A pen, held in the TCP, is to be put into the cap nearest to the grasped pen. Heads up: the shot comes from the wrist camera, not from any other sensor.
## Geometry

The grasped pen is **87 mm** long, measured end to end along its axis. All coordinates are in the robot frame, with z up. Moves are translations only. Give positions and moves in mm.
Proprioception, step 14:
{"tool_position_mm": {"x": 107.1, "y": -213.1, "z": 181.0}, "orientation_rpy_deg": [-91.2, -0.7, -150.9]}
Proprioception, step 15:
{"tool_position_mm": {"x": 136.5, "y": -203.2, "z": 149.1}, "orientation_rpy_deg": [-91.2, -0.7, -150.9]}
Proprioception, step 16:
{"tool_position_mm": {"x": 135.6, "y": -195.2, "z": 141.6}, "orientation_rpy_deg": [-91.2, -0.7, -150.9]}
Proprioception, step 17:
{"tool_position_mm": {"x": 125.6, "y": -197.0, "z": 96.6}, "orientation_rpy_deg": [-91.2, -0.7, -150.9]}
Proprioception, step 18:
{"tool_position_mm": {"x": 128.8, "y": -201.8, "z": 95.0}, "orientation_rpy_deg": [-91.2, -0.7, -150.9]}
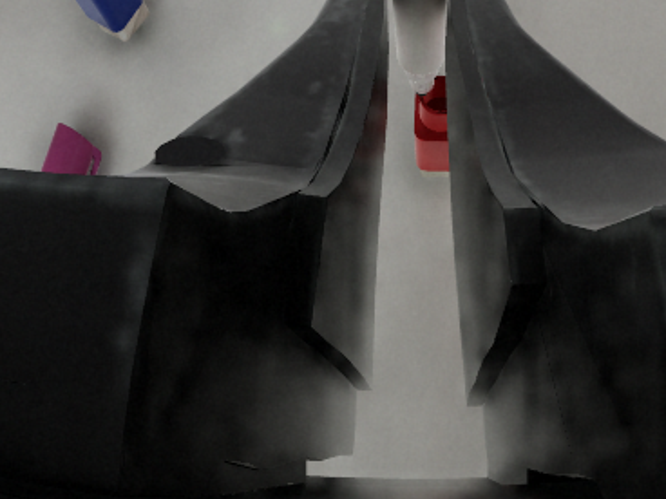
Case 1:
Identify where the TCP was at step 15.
{"x": 136.5, "y": -203.2, "z": 149.1}
